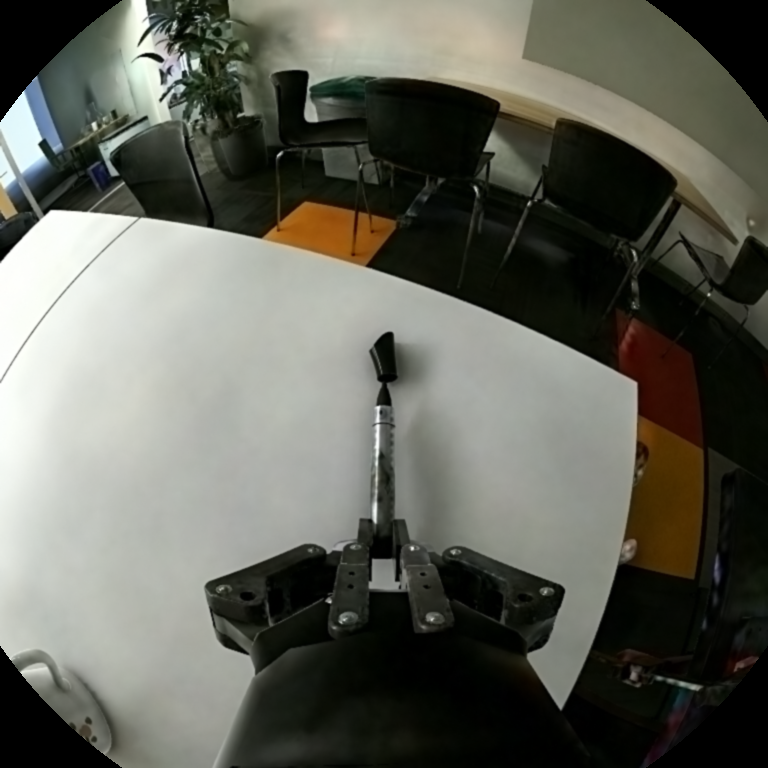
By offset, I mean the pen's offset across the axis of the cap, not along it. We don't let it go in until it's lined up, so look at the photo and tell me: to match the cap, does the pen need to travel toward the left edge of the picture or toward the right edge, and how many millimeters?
Toward the right edge, 2.7 mm

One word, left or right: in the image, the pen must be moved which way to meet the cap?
right

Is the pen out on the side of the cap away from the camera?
No

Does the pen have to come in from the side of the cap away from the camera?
No

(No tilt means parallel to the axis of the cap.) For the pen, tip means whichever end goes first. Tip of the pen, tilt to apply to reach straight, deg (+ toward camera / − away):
5°

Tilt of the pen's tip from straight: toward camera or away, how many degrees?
Away, 5°

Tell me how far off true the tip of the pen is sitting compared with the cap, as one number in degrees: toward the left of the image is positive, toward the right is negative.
-7°

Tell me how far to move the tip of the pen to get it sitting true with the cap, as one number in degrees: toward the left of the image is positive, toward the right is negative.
7°

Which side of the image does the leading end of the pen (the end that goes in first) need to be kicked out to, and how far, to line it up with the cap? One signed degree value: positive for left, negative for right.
7°
